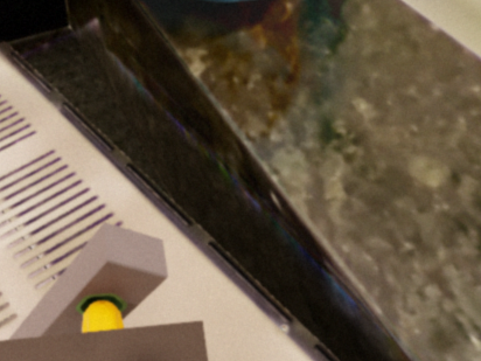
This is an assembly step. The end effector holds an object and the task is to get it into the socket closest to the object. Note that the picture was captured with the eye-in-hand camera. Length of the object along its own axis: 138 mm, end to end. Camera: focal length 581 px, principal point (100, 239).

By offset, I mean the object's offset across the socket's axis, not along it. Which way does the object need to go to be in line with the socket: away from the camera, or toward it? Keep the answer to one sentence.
It needs to go away from the camera.

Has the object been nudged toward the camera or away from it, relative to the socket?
Toward it

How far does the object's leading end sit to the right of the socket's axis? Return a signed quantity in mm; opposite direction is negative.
0.0

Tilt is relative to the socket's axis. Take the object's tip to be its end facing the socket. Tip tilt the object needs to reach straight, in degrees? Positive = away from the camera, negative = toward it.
-4°

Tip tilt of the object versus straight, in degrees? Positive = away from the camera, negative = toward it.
+4°
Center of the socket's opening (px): (101, 306)
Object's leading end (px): (101, 307)
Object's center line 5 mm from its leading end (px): (102, 319)
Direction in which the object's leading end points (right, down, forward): [-0.05, -0.74, 0.67]
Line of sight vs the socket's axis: 59°
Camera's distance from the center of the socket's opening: 20.1 cm
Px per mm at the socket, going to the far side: 1.5
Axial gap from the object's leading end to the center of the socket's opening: 2.5 mm
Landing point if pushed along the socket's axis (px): (101, 301)
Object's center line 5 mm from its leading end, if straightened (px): (102, 320)
